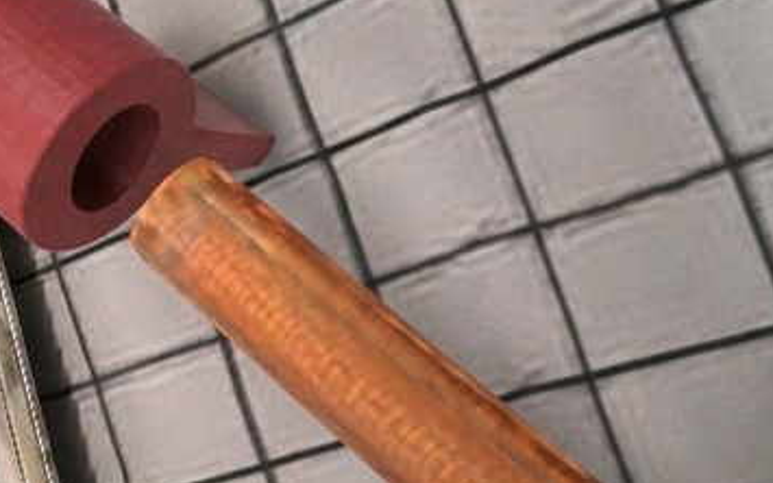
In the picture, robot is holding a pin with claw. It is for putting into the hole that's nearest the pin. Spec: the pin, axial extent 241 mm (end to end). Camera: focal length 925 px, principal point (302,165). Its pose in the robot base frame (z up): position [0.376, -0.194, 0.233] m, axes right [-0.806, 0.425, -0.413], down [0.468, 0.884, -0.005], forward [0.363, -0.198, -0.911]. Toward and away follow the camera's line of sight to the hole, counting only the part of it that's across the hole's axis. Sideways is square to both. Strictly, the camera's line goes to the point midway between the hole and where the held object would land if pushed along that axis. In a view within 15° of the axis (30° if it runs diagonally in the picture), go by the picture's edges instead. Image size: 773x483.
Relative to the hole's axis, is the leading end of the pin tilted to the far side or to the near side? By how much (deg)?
6 degrees to the near side
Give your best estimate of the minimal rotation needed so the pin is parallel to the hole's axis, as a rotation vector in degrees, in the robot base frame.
[4, 2, 4]
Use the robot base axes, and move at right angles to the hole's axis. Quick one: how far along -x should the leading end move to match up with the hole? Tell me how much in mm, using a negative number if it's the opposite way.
0
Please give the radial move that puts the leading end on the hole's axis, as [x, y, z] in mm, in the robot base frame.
[-0.1, -0.1, 0.0]
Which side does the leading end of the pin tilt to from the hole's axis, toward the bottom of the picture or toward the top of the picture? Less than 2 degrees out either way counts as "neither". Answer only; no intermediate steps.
neither
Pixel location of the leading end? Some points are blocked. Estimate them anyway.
(167,201)
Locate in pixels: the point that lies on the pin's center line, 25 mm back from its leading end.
(257,278)
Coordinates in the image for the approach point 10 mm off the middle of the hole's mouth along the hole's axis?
(149,185)
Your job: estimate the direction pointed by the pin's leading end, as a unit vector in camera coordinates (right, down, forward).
[-0.76, -0.61, 0.25]
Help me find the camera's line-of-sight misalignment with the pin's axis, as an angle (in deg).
71
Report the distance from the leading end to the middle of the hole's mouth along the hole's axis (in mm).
16
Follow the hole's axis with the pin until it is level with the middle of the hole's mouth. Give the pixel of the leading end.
(116,159)
